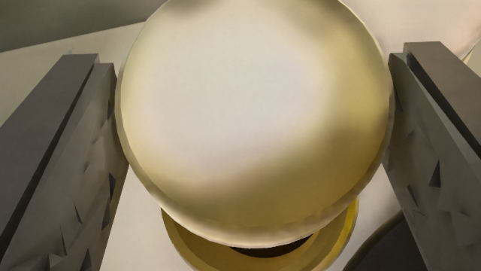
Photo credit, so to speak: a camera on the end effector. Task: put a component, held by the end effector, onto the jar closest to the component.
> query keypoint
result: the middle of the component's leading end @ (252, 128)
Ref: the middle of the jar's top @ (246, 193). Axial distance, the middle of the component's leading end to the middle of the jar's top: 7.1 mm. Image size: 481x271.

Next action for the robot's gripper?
Tilt the component's back end 8° left and 9° down in the image, pivoting on its leading end. Shift the component 2 mm left and 9 mm down in the image. Then push it straight on.

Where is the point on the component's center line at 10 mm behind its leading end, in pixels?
(253, 104)

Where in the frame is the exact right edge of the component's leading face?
(371, 130)

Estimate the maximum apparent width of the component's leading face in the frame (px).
237 px

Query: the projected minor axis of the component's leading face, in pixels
227 px

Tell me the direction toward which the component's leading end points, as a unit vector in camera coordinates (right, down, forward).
[0.01, 0.27, 0.96]

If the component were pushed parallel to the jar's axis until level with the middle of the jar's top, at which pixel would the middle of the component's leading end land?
(258, 134)

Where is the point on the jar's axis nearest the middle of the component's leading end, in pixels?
(239, 193)
